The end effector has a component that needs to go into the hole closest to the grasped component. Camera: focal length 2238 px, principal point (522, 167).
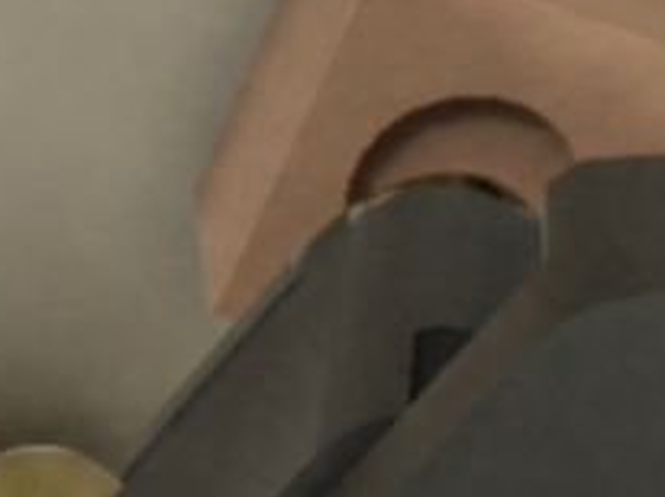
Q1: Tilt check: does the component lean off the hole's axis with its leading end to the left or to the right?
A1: left
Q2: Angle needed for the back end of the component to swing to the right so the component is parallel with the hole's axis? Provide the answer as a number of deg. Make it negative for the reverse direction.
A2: -4
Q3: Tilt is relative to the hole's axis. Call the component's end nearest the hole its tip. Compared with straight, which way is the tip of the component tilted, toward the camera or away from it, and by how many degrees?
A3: Toward the camera, 9°
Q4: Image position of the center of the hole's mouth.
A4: (464, 202)
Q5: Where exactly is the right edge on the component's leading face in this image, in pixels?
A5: (538, 225)
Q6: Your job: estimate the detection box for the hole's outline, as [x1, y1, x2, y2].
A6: [345, 95, 580, 304]
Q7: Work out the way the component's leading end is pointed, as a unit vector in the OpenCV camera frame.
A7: [-0.28, -0.59, 0.76]
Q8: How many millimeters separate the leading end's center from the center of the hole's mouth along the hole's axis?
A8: 9.2 mm
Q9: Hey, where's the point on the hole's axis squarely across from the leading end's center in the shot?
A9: (480, 253)
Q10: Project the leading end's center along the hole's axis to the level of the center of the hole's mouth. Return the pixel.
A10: (417, 212)
